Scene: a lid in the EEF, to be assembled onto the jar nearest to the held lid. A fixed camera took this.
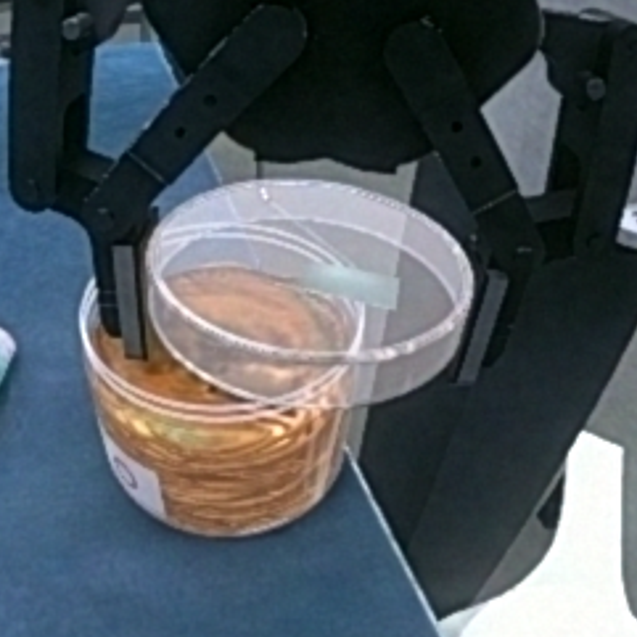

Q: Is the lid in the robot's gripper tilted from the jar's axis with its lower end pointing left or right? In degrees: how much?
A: left, 1°
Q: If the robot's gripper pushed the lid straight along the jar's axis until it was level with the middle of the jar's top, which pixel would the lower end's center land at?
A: (305, 316)
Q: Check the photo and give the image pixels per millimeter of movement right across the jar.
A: 3.6
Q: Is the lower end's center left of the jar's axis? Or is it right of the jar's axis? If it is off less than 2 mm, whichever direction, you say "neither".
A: right
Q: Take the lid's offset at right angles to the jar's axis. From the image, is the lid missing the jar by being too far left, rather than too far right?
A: No
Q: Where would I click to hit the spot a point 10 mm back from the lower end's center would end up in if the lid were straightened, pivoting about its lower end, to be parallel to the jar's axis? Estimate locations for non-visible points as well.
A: (309, 265)
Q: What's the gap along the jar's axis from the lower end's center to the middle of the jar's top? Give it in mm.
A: 7.3 mm
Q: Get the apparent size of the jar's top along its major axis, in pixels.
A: 287 px
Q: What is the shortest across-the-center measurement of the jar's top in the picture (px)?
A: 185 px
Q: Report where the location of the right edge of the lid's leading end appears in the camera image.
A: (457, 303)
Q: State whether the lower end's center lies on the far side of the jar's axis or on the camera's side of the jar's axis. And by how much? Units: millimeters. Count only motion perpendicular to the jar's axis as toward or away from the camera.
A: camera's side, 6.4 mm
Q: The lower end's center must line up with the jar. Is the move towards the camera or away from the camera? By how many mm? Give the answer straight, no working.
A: away, 6.4 mm
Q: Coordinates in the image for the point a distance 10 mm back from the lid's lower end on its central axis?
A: (310, 264)
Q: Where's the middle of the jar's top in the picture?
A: (221, 299)
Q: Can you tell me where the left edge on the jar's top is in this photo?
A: (82, 294)
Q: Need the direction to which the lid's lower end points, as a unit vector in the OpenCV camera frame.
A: [-0.13, 0.81, 0.58]
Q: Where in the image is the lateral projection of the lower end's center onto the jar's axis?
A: (221, 278)
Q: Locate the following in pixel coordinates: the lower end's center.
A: (307, 295)
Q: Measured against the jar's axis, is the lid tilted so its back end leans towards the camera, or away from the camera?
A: away
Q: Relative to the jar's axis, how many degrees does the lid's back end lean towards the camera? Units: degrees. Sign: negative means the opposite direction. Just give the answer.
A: -3
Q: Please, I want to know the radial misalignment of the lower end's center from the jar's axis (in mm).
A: 23.9 mm
